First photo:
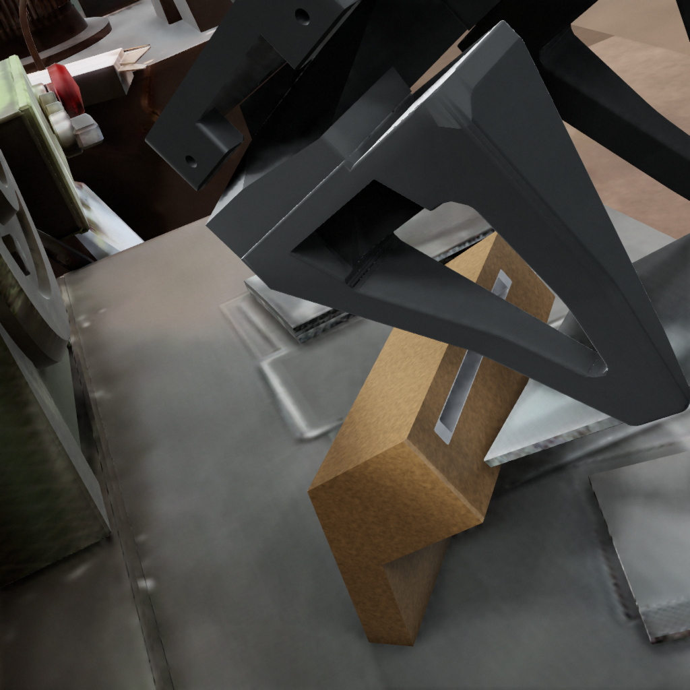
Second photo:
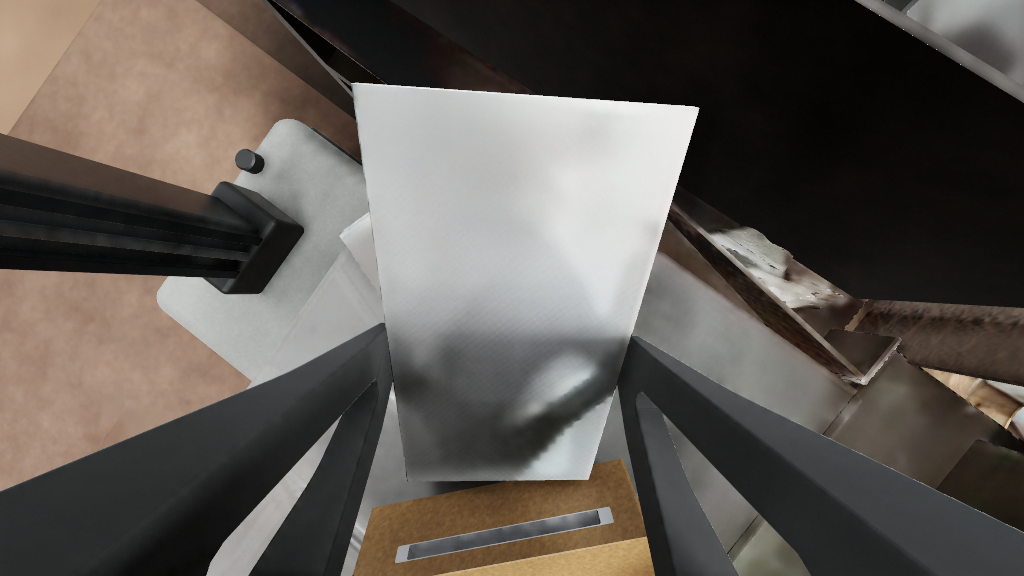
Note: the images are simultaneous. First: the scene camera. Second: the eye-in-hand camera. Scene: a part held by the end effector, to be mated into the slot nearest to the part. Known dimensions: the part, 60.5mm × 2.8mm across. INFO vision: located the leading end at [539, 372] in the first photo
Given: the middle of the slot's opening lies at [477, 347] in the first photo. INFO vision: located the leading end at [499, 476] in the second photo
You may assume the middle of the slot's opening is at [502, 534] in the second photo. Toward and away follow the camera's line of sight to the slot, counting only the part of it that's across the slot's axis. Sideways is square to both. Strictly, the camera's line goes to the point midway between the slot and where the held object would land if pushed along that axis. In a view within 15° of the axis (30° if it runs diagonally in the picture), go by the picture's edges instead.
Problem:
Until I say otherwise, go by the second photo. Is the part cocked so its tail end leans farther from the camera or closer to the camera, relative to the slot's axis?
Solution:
Closer
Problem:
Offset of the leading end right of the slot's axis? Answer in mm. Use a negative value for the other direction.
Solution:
6.1
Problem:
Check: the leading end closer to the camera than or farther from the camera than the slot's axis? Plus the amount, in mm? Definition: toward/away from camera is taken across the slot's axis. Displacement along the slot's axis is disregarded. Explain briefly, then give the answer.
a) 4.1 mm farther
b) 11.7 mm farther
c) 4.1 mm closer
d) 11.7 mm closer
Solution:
The second photo: leading end at [499, 476], slot at [502, 534]
The first photo: leading end at [539, 372], slot at [477, 347]
Let g be the gap along the axis, d the offset away from the second photo's camera, and s the offset to the right in the second photo
s ≈ 6.1 mm
In the second photo it looks 15.0 mm out along the axis: 0.53 g + 0.85 d - 0.03 s = 15.0
In the first photo it looks 10.1 mm out along the axis: 0.85 g + 0.35 d - 0.39 s = 10.1
Solving: g = 9.9 mm, d = 11.7 mm
Answer: b
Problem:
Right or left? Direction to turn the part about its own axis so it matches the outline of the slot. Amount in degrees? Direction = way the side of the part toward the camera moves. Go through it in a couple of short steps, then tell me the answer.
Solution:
Across its leading end, its midline runs from [408, 477] to [587, 475]
Matched to the slot, that would run from [408, 477] to [587, 475]
So it's rolled about 0°
Answer: 0°
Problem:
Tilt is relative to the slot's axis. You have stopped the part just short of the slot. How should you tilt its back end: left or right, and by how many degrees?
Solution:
Left, 14°
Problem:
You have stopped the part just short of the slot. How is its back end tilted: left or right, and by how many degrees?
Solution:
Right, 14°
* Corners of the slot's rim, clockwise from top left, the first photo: [498, 276], [508, 288], [451, 433], [439, 420]
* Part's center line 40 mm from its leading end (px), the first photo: [660, 319]
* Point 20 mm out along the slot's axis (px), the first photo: [540, 312]
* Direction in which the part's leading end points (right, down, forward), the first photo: [-0.48, 0.30, 0.82]
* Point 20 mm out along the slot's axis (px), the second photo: [485, 496]
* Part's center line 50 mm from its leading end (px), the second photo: [508, 366]
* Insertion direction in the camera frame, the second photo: [0.23, 0.87, 0.45]
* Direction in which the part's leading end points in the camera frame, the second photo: [-0.07, 0.85, 0.52]
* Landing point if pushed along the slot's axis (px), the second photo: [506, 494]
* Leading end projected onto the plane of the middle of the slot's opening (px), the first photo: [509, 388]
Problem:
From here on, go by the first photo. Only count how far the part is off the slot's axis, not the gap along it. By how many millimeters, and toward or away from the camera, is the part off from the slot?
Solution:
3.7 mm away from the camera.
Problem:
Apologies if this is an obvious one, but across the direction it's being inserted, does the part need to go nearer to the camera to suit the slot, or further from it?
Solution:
nearer
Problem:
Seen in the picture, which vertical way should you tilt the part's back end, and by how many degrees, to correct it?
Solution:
Up, 2°
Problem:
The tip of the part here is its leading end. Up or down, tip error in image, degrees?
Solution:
Up 2°
